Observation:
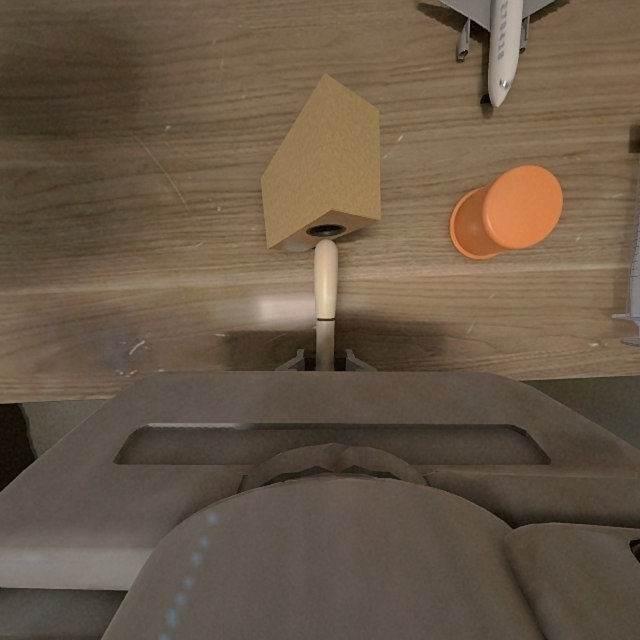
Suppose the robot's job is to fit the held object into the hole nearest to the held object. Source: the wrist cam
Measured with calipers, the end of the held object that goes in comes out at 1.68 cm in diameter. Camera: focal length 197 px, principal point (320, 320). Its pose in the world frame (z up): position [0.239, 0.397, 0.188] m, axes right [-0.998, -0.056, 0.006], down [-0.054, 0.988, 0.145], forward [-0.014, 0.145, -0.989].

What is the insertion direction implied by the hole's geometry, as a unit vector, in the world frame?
[0.12, -0.99, 0.00]

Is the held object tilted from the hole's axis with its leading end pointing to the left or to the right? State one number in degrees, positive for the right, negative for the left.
3.9

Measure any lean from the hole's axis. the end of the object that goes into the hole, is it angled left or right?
right

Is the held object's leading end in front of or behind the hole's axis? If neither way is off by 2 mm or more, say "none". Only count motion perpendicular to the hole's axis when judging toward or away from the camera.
Behind

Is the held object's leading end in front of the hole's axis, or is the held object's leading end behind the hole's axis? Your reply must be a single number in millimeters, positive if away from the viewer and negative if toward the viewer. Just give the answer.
14.3

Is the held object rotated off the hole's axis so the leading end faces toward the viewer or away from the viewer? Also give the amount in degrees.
Toward, 1.3°

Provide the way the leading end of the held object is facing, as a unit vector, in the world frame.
[0.05, -1.00, 0.03]
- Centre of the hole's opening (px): (326, 231)
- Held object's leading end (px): (326, 239)
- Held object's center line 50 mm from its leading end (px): (325, 311)
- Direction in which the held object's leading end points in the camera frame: [0.01, -0.99, -0.17]
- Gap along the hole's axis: 1.6 mm
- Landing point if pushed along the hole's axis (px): (326, 237)
